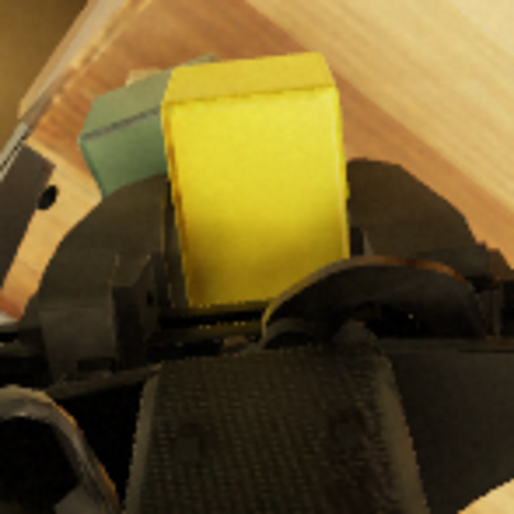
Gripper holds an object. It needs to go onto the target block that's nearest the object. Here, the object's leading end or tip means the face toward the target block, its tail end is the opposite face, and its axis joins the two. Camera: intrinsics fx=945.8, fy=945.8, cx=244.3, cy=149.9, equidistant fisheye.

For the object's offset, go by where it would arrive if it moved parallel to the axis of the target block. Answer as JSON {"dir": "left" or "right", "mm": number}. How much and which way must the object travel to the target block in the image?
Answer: {"dir": "left", "mm": 17.8}

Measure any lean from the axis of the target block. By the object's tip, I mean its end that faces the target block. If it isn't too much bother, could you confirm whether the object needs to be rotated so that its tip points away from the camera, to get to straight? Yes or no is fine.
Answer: No

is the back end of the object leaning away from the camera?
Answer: no

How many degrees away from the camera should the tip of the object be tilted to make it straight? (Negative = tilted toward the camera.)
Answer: -3.1°

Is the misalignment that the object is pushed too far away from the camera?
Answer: Yes

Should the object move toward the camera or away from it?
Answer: toward

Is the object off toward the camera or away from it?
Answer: away

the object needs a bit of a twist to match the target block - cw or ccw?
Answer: ccw
